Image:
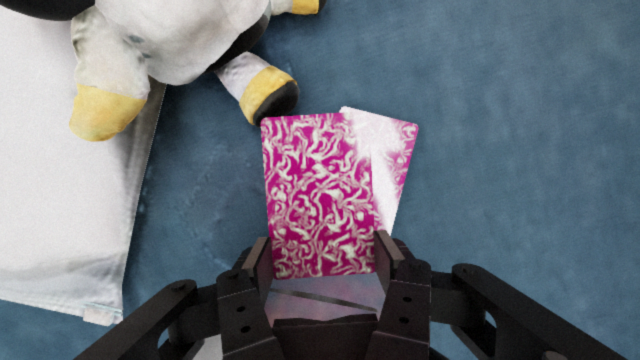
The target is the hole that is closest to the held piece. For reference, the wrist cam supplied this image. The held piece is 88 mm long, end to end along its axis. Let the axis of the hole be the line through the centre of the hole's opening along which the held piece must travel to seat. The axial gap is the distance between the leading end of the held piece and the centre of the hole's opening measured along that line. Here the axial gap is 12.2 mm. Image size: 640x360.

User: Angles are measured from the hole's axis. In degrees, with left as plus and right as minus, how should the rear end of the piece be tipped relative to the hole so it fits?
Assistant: -15°
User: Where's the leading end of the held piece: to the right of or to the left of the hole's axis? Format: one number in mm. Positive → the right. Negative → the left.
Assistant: 0
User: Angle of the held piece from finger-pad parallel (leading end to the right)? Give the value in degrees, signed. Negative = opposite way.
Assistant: 0
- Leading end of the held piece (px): [324, 276]
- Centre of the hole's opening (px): [320, 298]
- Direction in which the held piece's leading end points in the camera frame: [0.06, 0.99, 0.08]
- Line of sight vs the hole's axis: 63°
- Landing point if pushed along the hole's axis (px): [320, 297]
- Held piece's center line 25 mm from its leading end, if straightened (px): [334, 232]
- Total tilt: 15°
